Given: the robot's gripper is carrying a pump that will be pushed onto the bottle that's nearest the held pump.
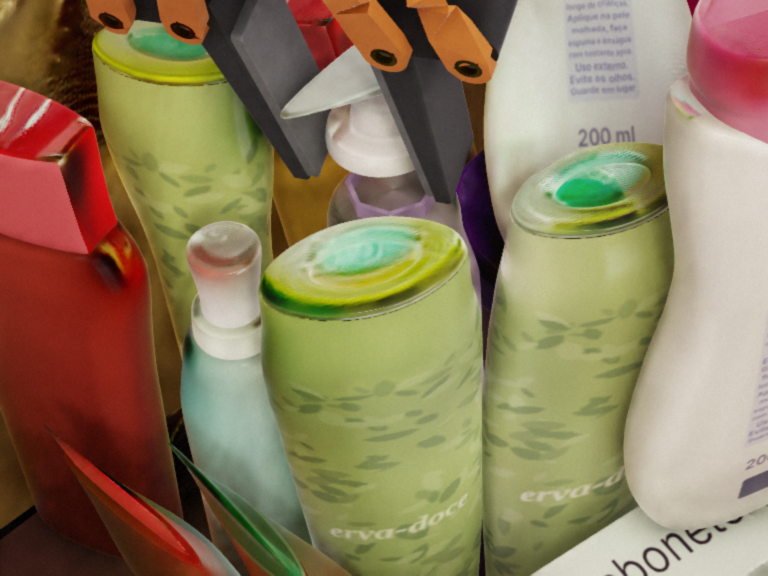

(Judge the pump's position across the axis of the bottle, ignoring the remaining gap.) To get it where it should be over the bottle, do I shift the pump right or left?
right

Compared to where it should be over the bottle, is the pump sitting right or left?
left

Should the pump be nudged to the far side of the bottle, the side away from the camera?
Yes

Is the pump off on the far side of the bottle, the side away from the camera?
No

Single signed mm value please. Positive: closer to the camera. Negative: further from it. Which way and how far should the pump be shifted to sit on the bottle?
-1

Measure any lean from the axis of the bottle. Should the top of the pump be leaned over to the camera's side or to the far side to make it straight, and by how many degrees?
To the camera's side, 2 degrees.
